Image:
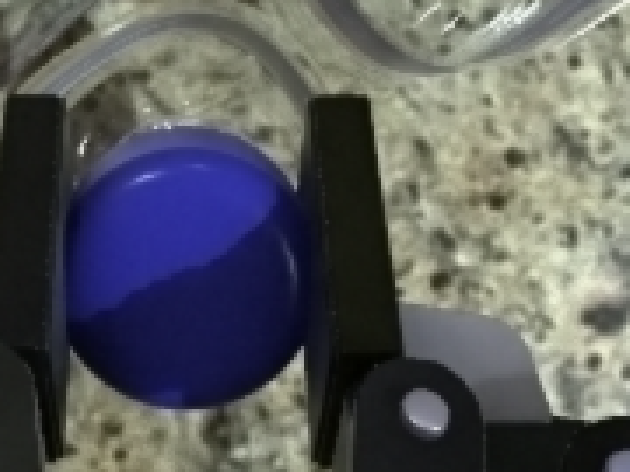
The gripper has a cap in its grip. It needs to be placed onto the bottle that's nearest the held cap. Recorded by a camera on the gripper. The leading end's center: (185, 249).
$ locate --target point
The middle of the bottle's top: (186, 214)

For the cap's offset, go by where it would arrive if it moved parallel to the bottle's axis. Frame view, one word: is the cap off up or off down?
down

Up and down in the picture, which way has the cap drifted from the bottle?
Down

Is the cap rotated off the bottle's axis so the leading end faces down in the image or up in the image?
up

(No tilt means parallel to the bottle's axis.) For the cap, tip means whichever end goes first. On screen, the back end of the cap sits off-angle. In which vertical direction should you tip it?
Up
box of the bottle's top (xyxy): [89, 117, 284, 310]
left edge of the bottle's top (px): (87, 214)
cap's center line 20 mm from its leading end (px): (186, 289)
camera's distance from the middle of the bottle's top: 16.7 cm
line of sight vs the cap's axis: 12.9 degrees
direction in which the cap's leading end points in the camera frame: [0.02, -0.18, 0.98]
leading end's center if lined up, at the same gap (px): (187, 216)
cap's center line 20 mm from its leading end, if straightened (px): (188, 265)
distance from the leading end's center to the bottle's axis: 4.1 mm
